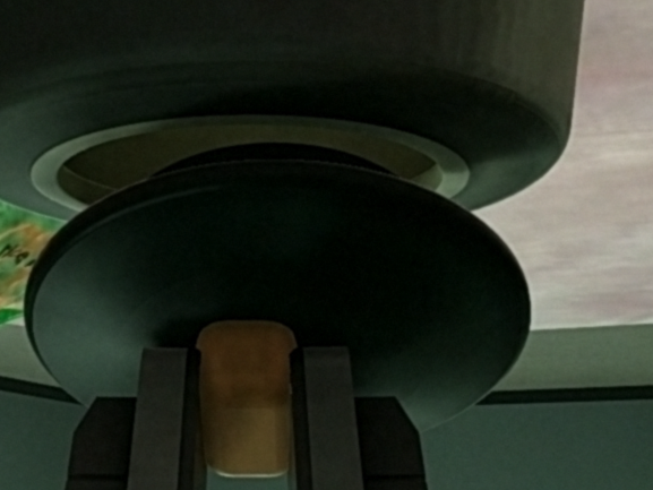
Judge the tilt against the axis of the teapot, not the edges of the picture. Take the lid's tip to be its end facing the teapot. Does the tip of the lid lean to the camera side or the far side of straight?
It leans to the far side, by 24°.
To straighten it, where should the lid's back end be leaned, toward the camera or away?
It should be leaned away from the camera.
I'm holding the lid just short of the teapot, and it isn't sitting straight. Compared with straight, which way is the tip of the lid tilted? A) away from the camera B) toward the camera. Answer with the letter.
A
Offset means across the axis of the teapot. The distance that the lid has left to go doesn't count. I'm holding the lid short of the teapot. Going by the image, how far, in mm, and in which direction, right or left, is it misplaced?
3.3 mm, right
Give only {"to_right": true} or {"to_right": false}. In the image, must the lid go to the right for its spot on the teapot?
{"to_right": false}
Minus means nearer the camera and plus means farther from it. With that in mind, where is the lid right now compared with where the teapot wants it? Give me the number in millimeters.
-9.9 mm
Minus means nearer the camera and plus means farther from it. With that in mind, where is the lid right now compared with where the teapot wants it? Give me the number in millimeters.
-9.9 mm
